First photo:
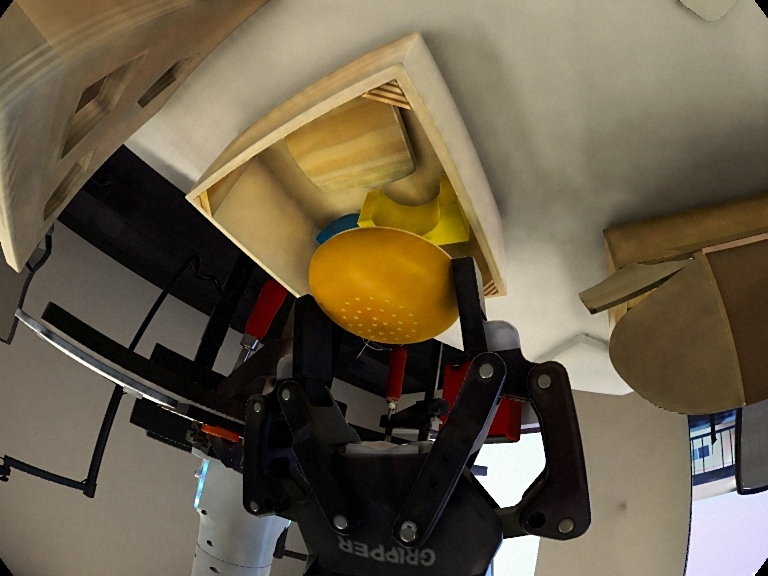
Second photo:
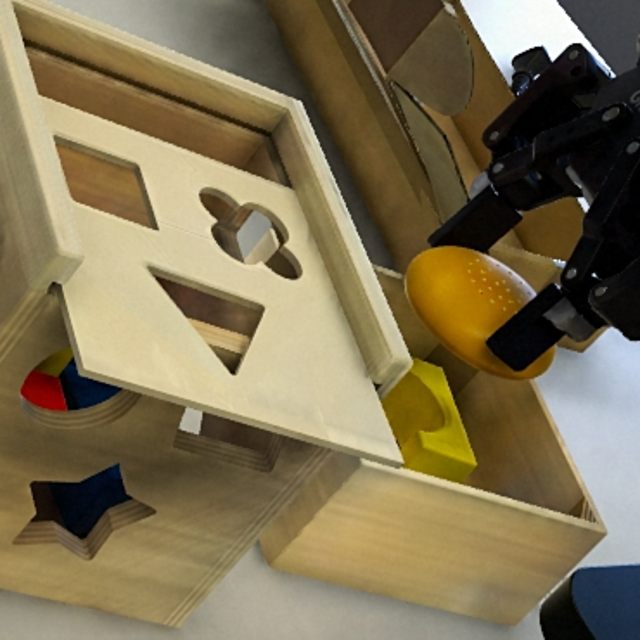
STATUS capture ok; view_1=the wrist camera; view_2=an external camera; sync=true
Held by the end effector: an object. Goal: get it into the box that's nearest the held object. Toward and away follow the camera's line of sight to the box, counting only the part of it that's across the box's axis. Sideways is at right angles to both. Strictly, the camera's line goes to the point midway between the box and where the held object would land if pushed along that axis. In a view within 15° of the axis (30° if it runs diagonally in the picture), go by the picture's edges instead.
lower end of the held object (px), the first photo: [387, 283]
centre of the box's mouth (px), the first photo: [344, 243]
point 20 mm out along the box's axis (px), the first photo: [334, 275]
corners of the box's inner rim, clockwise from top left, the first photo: [192, 199], [395, 78], [499, 292], [325, 317]
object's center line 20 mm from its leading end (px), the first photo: [379, 319]
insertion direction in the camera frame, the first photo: [0.17, -0.82, 0.55]
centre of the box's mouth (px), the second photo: [437, 378]
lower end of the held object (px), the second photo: [474, 321]
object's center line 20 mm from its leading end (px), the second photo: [500, 287]
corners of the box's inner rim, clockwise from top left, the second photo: [279, 236], [496, 311], [598, 523], [367, 458]
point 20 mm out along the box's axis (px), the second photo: [467, 346]
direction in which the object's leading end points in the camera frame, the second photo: [-0.50, 0.72, 0.48]
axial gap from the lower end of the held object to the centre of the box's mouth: 18.6 mm
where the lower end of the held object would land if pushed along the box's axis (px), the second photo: [447, 351]
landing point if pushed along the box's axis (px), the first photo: [394, 252]
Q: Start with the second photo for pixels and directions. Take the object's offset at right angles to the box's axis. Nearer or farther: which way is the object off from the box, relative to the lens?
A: Farther
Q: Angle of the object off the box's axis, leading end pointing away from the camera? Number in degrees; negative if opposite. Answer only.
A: 2.4
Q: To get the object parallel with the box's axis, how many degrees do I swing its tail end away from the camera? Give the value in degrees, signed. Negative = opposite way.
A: 2.4
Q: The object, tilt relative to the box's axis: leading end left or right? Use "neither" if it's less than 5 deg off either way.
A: neither
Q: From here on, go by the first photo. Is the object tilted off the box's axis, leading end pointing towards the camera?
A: no
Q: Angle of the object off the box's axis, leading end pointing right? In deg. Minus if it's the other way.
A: 2.2
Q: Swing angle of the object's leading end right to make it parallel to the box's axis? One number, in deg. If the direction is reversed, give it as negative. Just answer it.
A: -2.2
